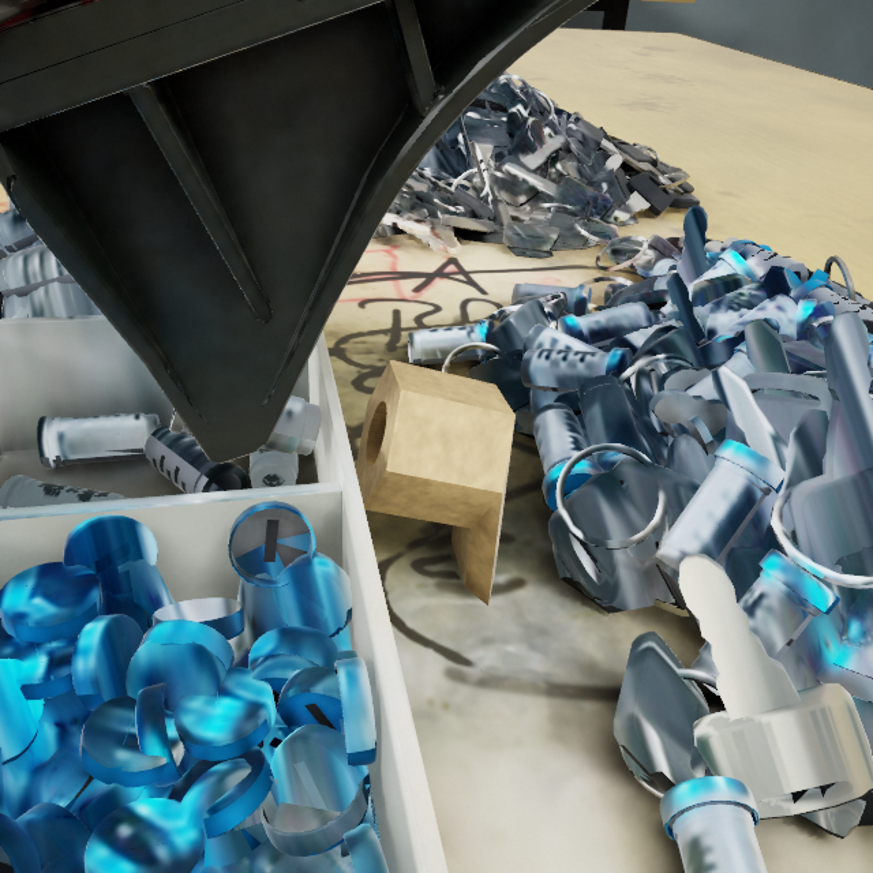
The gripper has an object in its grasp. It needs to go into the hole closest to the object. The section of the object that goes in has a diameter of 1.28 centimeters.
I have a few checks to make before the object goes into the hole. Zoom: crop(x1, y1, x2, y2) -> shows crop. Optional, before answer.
crop(260, 370, 430, 540)
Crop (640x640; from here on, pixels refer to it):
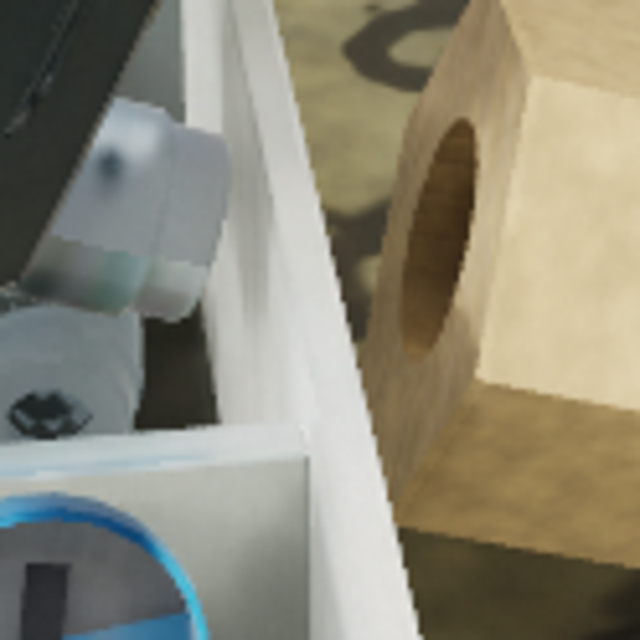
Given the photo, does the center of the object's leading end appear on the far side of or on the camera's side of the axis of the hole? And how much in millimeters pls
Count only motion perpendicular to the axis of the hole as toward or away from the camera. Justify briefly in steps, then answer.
Leading end at [203, 229], hole at [437, 240]
Gap along the axis ≈ 13.1 mm
Pushed straight in, it lands at [413, 271]
Its miss has a component of 16.9 px away from the camera
Scale that way ≈ 3.81 px/mm
Offset = 16.9 / 3.81 = 4.4 mm
Answer: far side, 4.4 mm
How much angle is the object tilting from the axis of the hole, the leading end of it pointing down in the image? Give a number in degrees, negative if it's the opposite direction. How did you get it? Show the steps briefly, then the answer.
Leading end at [203, 229]
10 mm back along its center line: [37, 189]
If it were straight, that would be at [35, 195]
The difference has a component of 5.9 px up in the image
At about 17.02 px/mm, that's 5.9 / 17.02 = 0.3 mm
Its tail end leans asin(0.3 / 10) = 2° that way, so its leading end points down in the image
Answer: +2
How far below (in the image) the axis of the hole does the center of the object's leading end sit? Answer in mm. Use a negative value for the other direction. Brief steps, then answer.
Leading end at [203, 229], hole at [437, 240]
Gap along the axis ≈ 13.1 mm
Pushed straight in, it lands at [413, 271]
Its miss has a component of 35.3 px down in the image
Scale that way ≈ 16.53 px/mm
Offset = 35.3 / 16.53 = 2.1 mm
Answer: +2.1
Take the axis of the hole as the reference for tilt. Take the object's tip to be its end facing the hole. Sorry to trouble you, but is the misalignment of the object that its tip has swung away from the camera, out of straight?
Yes
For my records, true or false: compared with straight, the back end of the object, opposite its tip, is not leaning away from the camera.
True
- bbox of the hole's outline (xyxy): [399, 116, 478, 363]
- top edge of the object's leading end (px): [226, 135]
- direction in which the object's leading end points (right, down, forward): [0.91, 0.23, 0.35]
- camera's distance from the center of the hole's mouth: 17.9 cm
